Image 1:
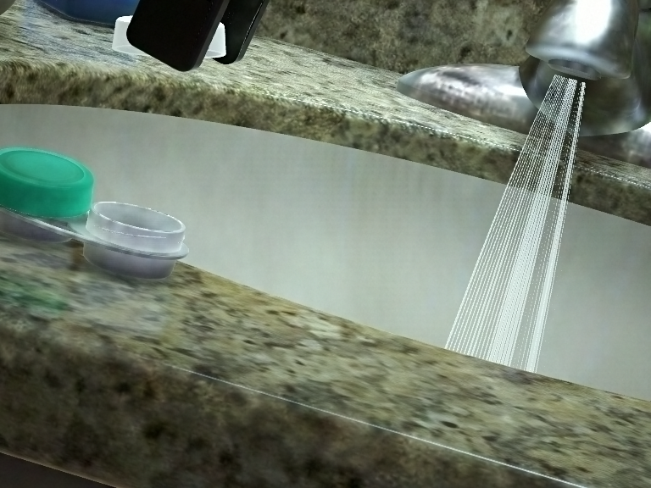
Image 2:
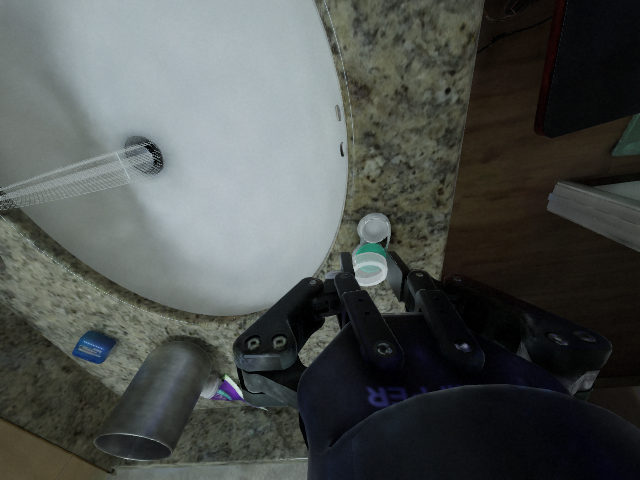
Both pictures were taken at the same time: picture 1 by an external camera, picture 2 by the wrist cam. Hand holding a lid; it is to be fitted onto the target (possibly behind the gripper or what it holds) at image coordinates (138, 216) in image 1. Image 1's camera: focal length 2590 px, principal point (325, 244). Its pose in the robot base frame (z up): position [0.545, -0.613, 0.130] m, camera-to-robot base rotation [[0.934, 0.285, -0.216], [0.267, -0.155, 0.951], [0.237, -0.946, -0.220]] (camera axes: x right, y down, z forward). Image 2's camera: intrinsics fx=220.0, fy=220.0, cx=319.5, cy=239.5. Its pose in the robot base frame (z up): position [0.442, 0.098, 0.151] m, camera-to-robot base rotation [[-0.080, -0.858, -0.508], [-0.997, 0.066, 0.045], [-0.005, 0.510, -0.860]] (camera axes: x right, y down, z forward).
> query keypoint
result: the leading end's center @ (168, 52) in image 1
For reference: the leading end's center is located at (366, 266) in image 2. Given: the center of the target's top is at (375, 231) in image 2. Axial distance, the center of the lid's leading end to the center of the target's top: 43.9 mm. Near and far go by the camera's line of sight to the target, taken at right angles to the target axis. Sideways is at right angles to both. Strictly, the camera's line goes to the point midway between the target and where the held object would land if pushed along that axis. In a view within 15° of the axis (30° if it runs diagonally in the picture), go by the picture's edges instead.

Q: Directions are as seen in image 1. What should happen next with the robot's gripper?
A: Tilt the lid's tail end 10° to the right and 4° toward the viewer, pivoting on its leading end. Move the lid 2.1 mm to the right and 16.9 mm toward the viewer. Then push it straight on.
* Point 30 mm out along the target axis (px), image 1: (162, 112)
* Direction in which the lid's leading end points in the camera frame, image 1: [-0.06, 0.98, 0.17]
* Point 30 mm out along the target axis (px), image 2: (382, 248)
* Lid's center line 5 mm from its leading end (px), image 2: (367, 271)
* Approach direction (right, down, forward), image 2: [0.00, -0.51, 0.86]
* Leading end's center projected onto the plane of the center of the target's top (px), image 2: (358, 238)
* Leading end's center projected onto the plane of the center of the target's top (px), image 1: (134, 201)

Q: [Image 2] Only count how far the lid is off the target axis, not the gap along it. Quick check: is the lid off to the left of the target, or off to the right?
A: It's off to the left.

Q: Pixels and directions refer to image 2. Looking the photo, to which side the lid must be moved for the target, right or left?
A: Right
